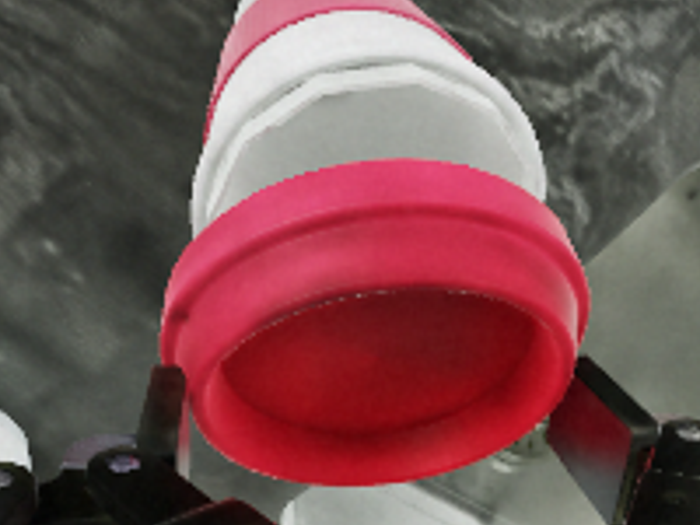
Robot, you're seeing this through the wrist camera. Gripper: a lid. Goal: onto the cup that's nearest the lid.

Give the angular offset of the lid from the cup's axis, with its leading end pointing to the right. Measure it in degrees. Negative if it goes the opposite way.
5
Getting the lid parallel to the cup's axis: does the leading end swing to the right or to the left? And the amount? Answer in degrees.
left, 5 degrees
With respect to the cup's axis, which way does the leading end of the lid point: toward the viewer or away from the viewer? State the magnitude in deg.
toward, 13 degrees
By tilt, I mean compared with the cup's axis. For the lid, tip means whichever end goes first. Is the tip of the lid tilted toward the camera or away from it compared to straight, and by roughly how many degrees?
Toward the camera, 13°
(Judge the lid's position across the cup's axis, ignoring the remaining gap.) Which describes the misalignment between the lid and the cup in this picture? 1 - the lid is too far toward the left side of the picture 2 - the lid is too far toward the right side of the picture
1
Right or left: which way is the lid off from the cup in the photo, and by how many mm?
Left, 6.0 mm
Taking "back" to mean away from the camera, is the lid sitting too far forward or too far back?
too far back
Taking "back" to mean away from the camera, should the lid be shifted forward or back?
forward
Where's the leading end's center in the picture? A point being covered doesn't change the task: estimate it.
[373, 315]
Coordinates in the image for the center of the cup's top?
[380, 238]
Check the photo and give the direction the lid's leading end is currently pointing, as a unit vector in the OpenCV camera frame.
[-0.03, -0.67, 0.74]
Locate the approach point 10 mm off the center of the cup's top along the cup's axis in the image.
[387, 262]
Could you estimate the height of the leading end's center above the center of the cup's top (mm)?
21.7 mm
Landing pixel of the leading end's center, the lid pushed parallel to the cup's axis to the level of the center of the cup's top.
[359, 259]
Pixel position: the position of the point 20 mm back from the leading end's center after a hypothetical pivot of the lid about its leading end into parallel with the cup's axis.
[388, 377]
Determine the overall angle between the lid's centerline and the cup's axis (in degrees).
14 degrees
